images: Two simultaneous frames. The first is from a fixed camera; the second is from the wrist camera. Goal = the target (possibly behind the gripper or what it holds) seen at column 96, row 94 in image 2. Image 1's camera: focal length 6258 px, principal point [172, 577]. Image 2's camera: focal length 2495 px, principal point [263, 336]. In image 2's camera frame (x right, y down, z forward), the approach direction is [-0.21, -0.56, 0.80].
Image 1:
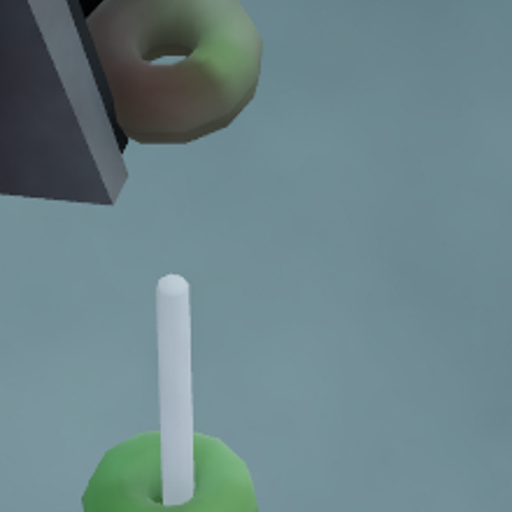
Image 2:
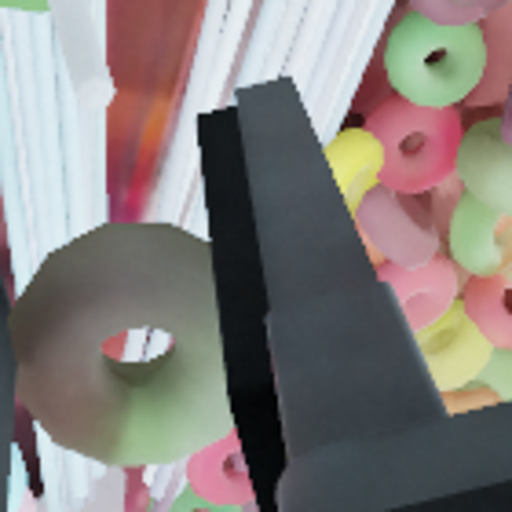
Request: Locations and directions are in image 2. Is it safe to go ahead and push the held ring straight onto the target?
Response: Not yet. Swing the held ring's back end 6° to the right and 3° away from the viewer, pivoting on its leading end. Shift the held ring 2 mm to the right and 1 mm toward the viewer. Then push it straight on.
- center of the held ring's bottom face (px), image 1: [172, 87]
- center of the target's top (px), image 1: [172, 283]
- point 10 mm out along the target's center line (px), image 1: [171, 210]
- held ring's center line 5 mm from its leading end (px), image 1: [167, 51]
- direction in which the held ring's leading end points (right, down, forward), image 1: [0.10, 0.63, 0.77]
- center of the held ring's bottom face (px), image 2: [134, 315]
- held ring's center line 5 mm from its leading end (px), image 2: [138, 354]
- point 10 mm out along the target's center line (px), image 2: [117, 158]
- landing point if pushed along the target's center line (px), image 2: [73, 115]
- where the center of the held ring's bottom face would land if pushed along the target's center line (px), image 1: [175, 300]
